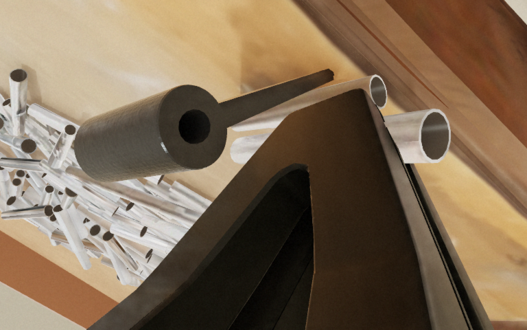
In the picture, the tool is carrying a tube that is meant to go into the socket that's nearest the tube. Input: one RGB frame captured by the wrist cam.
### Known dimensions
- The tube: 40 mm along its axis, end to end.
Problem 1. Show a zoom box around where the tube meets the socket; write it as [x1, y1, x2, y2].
[100, 90, 260, 250]
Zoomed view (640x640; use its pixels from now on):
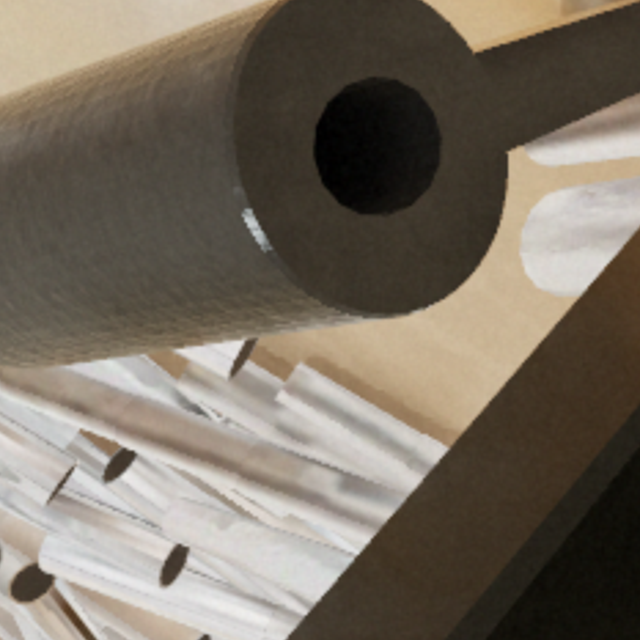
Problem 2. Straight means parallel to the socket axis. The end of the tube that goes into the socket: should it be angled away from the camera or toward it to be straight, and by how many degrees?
Toward the camera, 4°
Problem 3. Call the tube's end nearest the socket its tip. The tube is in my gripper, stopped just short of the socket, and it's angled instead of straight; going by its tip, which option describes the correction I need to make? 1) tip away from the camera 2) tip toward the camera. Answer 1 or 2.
2
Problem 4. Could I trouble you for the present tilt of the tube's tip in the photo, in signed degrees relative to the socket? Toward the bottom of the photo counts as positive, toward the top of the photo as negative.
-3°
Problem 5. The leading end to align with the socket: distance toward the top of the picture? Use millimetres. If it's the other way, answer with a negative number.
6.6
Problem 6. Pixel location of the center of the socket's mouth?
[379, 146]
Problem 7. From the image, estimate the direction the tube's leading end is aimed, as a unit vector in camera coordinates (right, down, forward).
[-0.66, 0.03, 0.75]
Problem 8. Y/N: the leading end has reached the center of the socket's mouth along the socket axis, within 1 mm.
no
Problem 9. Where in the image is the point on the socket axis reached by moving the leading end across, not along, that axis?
[542, 105]
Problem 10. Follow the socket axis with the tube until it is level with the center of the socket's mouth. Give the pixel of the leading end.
[403, 269]
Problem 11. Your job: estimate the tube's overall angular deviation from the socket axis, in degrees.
5
